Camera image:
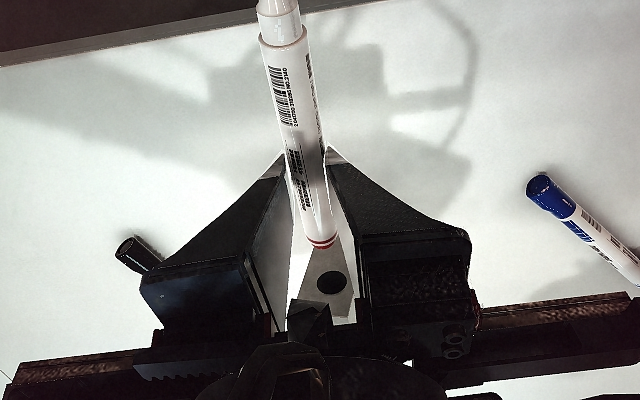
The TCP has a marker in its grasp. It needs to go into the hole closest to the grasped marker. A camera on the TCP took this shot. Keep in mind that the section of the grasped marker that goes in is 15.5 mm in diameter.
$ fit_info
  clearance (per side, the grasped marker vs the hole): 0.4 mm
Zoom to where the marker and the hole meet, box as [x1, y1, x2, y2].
[190, 160, 410, 380]
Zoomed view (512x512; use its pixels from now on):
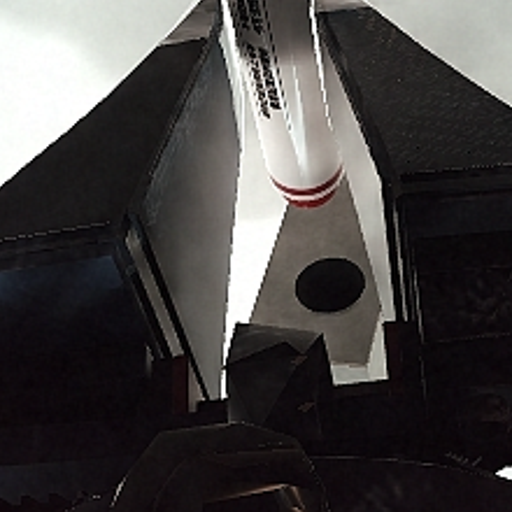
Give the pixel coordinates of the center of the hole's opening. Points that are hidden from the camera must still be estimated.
(329, 284)
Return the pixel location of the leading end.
(309, 185)
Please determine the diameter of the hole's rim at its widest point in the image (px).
71 px
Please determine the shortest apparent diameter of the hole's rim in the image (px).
54 px
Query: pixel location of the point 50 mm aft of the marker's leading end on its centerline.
(277, 28)
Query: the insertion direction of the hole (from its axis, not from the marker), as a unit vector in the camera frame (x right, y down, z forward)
[0.16, 0.76, 0.63]
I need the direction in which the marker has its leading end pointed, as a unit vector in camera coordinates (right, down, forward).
[0.11, 0.61, 0.79]
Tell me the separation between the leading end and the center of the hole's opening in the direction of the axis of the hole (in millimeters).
34.6 mm
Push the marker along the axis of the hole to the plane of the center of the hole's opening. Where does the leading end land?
(332, 293)
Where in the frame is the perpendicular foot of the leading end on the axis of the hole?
(306, 177)
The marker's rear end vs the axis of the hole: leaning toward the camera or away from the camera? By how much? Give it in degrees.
toward, 13°
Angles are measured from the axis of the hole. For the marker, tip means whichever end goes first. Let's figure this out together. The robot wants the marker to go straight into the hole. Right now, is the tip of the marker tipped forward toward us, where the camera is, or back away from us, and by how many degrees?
Back away from us, 13 degrees.
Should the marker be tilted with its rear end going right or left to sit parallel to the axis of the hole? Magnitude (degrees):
left, 1°
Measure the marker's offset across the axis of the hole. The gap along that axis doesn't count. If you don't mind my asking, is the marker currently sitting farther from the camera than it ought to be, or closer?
closer
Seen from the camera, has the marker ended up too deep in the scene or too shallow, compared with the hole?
Too shallow
